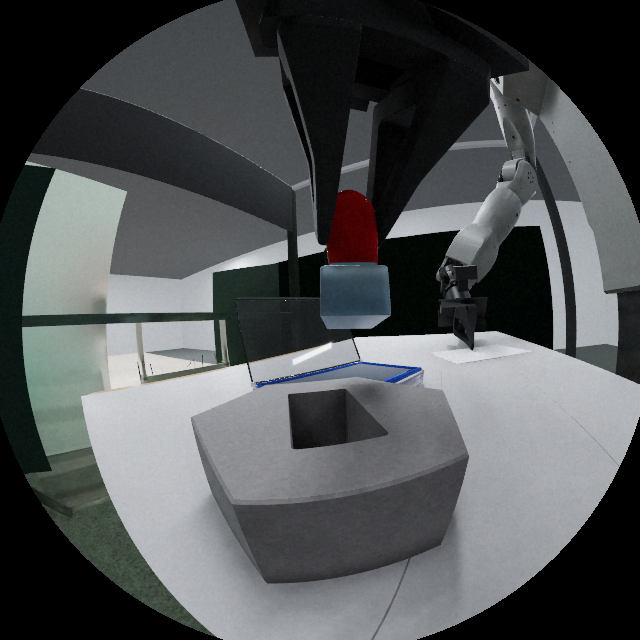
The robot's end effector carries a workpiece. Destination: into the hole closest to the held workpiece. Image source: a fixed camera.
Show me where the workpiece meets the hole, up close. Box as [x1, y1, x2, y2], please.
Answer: [190, 120, 540, 470]
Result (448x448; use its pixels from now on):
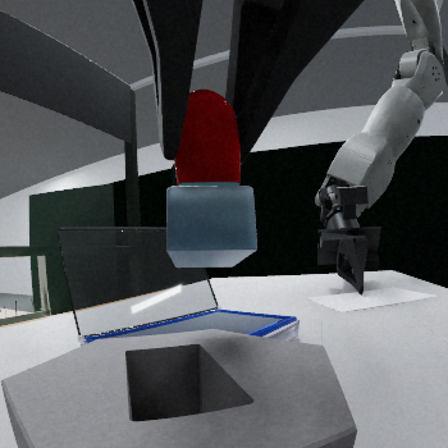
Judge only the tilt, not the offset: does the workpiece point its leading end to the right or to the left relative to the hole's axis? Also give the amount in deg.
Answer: 3° left
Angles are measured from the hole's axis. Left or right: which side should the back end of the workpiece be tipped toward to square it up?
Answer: Left
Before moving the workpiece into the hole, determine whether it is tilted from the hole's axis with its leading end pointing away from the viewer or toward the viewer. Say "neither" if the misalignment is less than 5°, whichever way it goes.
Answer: Toward
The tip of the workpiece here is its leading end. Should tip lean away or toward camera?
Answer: away
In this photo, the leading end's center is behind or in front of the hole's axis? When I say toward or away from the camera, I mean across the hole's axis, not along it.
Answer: Behind
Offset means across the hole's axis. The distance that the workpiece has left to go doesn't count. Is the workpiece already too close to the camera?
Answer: No
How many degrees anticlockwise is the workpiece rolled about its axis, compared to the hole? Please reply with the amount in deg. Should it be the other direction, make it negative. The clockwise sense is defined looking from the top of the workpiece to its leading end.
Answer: -13
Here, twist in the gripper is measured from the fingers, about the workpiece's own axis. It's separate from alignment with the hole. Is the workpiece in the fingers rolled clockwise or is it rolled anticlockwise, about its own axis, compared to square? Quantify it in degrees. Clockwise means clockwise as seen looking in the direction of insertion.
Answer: 13° clockwise
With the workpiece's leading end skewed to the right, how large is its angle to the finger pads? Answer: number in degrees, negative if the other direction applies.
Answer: 1
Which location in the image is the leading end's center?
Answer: (207, 260)
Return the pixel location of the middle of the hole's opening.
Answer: (174, 372)
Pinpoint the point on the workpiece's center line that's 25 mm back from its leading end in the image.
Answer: (205, 188)
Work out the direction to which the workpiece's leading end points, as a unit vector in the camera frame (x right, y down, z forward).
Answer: [0.00, 0.99, -0.13]
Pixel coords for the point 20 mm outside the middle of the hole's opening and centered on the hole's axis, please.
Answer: (170, 300)
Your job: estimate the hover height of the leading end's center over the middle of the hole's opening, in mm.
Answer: 29.2
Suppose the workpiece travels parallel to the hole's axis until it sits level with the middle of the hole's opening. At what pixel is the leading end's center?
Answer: (211, 346)
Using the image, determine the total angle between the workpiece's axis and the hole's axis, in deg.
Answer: 8
